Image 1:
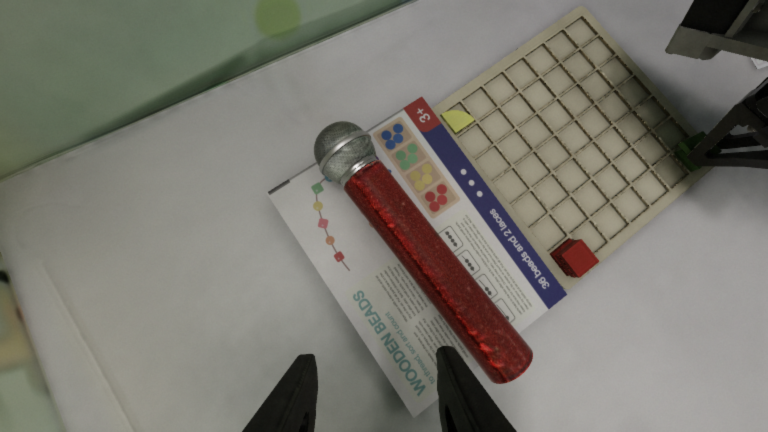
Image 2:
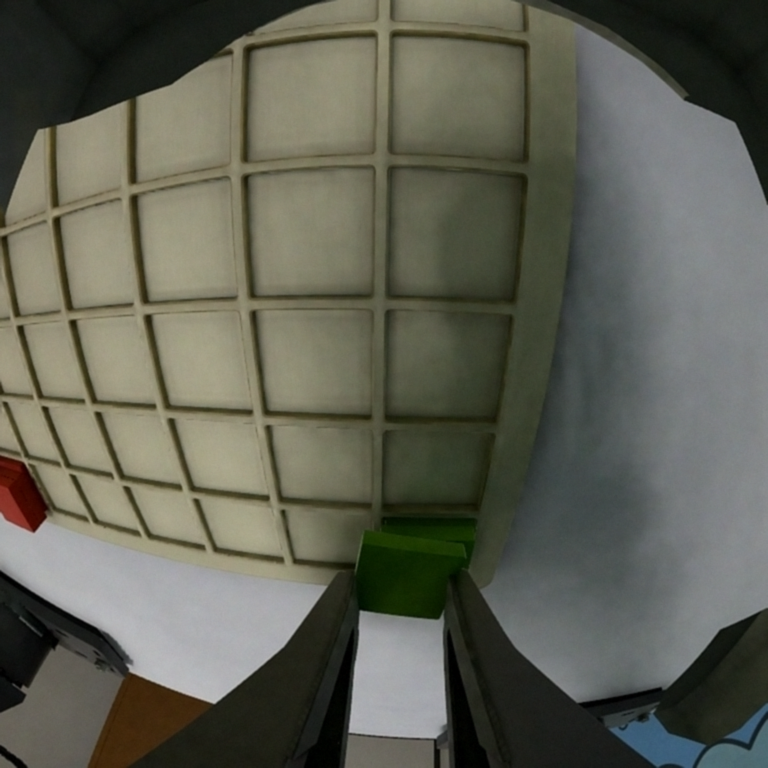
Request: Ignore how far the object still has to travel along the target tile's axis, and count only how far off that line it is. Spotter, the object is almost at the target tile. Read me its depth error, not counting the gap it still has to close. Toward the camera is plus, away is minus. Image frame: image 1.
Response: +7 mm
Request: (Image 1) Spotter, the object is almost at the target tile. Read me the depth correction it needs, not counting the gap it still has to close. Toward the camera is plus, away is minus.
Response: -7 mm
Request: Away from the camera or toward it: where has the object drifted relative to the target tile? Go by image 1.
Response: Toward it
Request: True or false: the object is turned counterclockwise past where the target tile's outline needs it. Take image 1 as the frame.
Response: False
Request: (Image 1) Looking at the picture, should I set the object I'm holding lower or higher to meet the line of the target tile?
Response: lower
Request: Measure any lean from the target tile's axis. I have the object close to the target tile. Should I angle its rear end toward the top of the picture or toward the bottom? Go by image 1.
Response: Bottom
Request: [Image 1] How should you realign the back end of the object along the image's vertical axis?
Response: Tilt it down
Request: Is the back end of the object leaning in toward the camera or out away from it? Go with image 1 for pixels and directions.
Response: toward
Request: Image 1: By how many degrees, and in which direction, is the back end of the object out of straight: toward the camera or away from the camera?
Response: 2°, toward the camera
